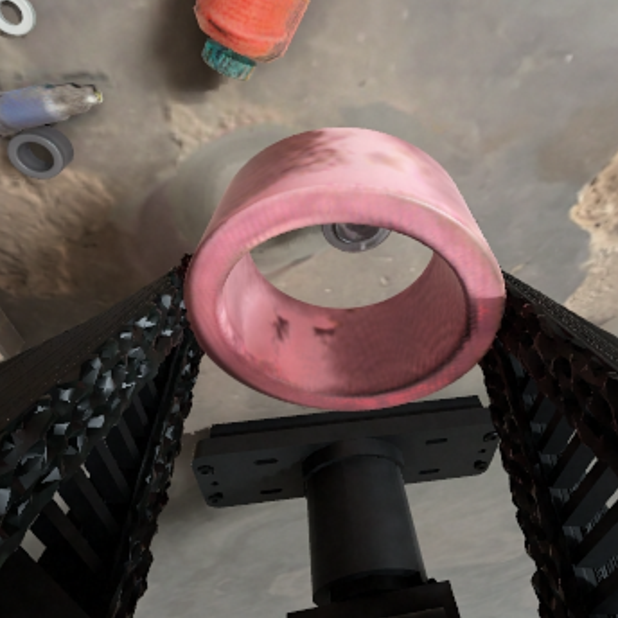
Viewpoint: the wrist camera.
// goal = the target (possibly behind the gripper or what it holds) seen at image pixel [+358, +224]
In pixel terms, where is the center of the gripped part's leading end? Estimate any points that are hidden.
(340, 241)
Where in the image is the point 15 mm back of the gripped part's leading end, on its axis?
(340, 278)
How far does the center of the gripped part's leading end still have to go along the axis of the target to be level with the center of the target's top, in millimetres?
27.5 mm
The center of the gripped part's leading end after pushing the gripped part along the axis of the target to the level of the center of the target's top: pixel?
(328, 192)
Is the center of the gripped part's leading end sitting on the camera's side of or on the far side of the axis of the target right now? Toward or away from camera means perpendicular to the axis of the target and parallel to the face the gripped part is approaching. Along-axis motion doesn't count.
Camera's side
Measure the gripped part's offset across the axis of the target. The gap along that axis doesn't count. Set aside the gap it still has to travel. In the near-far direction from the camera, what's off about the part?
It's too near the camera.
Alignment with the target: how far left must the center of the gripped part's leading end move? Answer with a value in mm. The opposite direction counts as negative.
-7.3
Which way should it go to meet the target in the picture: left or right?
Right
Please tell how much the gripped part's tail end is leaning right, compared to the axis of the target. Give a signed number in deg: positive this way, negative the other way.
-8
